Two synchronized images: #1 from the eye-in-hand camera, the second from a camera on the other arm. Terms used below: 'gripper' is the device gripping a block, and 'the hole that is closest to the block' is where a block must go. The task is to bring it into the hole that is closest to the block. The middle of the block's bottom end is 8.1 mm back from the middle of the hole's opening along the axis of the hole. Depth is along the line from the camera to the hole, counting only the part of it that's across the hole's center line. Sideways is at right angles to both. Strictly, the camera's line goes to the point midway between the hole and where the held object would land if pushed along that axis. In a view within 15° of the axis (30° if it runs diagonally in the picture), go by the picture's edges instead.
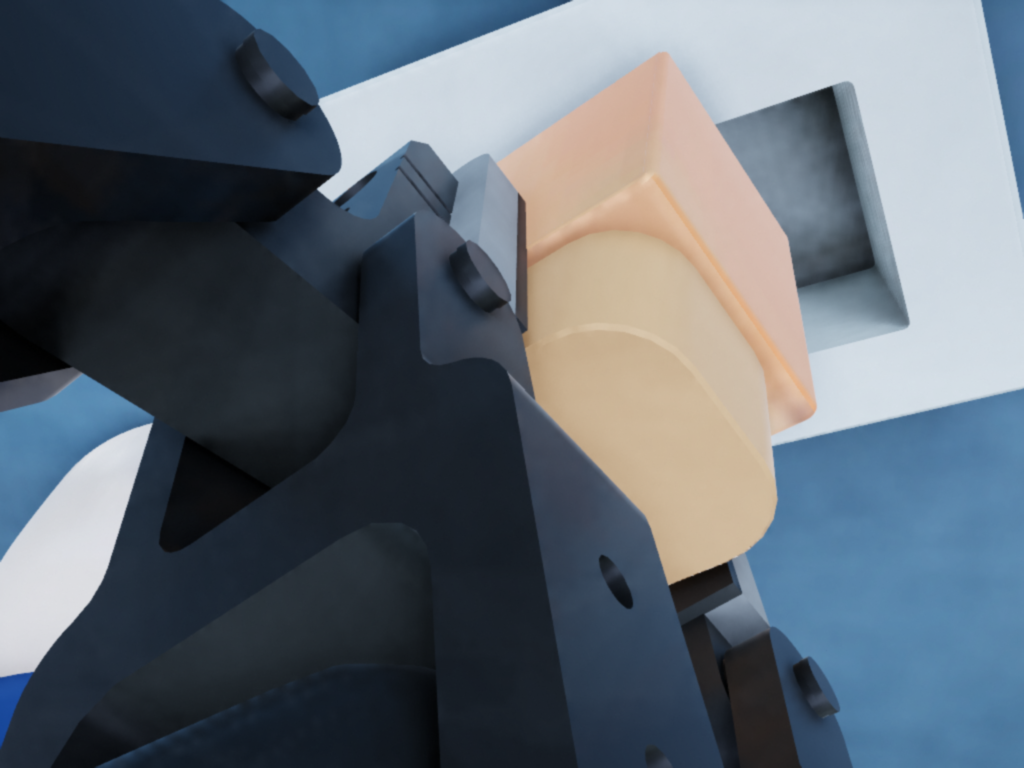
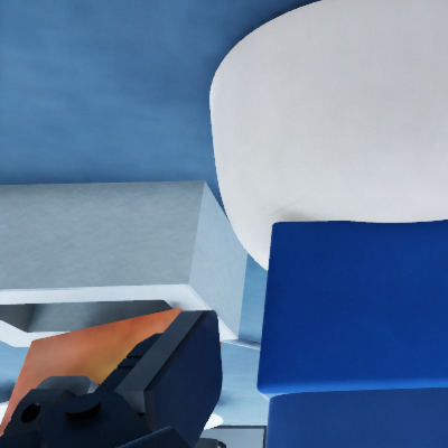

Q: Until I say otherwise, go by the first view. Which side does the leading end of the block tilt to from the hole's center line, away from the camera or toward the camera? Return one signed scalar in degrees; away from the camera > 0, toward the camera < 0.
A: -10.8
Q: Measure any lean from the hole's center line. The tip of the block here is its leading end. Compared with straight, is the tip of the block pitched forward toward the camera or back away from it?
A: The tip is pitched forward toward the camera.
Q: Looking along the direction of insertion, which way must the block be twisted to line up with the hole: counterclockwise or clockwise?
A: clockwise
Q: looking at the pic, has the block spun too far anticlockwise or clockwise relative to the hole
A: anticlockwise
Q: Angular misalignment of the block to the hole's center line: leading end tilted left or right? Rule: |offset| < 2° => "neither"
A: left
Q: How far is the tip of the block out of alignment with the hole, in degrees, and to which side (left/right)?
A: 6.6 degrees, left
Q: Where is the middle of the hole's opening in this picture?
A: (646, 277)
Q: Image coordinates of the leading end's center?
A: (535, 268)
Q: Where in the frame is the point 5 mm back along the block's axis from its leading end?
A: (530, 285)
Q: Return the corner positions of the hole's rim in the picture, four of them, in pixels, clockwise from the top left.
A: (398, 229), (852, 78), (911, 327), (479, 437)
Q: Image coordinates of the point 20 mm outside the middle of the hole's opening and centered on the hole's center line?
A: (635, 318)
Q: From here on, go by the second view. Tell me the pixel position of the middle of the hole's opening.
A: (90, 317)
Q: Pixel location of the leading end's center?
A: (129, 342)
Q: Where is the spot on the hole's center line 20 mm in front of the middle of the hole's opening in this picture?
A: (78, 370)
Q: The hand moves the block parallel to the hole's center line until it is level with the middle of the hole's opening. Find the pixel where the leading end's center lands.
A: (133, 321)
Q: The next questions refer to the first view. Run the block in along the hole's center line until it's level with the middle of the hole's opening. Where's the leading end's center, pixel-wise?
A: (544, 254)
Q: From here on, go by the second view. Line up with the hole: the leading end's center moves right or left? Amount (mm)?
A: left, 15.2 mm
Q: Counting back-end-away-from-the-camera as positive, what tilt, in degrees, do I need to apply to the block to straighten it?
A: 12.2 degrees
